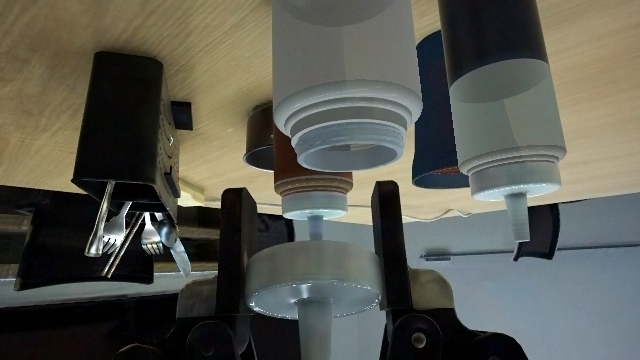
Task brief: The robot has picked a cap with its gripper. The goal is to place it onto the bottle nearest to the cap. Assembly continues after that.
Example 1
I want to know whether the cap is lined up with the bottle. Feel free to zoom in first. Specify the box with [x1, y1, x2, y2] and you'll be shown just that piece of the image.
[130, 40, 450, 360]
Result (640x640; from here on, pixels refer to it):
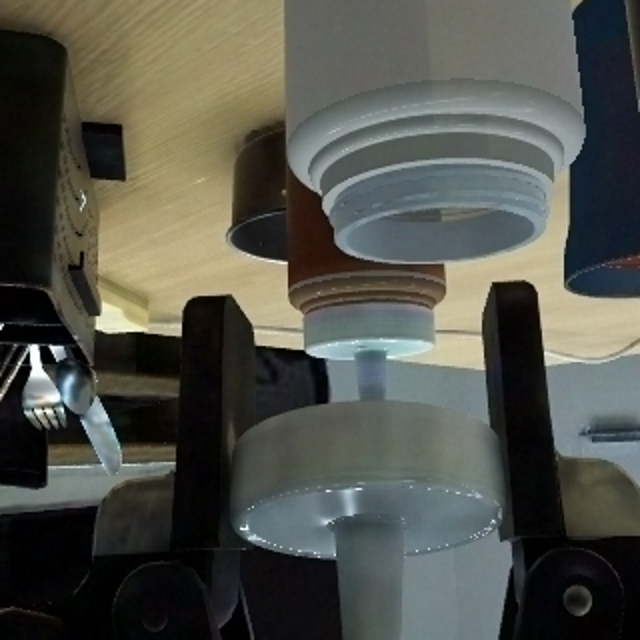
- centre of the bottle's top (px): (439, 238)
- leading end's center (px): (367, 454)
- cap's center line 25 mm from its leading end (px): (371, 636)
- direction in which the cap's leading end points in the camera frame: [-0.03, -0.83, 0.56]
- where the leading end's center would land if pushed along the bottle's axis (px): (359, 241)
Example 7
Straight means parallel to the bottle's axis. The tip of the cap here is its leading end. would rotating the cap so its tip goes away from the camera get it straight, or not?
no
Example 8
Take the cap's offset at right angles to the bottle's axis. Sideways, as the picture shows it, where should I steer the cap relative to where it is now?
Further right
